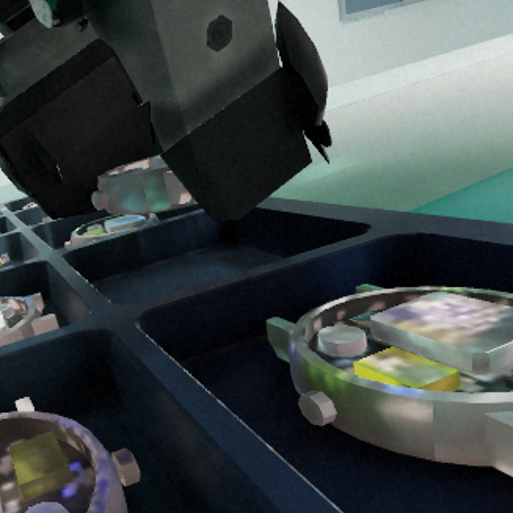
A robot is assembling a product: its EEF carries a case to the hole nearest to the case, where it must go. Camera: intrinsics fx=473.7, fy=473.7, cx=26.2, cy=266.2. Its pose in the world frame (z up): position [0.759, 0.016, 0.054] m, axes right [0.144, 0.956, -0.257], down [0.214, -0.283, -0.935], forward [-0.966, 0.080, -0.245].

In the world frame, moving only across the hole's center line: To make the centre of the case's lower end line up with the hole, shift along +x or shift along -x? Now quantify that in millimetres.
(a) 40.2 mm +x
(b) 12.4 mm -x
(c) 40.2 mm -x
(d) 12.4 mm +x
b
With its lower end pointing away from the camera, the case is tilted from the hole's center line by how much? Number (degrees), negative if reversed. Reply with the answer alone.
-1
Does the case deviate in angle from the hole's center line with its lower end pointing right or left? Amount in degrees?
Right, 1°
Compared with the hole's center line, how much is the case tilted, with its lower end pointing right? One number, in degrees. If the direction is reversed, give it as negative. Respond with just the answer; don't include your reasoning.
1
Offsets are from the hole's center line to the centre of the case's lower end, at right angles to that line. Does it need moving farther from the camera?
Yes.
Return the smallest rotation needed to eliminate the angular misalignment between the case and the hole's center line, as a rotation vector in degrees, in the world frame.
[0, 1, 0]
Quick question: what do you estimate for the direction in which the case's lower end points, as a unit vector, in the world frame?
[0.03, 0.00, -1.00]
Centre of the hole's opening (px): [188, 243]
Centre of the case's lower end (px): [179, 197]
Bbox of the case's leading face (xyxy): [107, 177, 259, 218]
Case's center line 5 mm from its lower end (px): [175, 177]
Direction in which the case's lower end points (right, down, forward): [0.26, 0.94, 0.22]
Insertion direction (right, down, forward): [0.26, 0.93, 0.25]
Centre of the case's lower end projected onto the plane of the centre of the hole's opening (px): [190, 258]
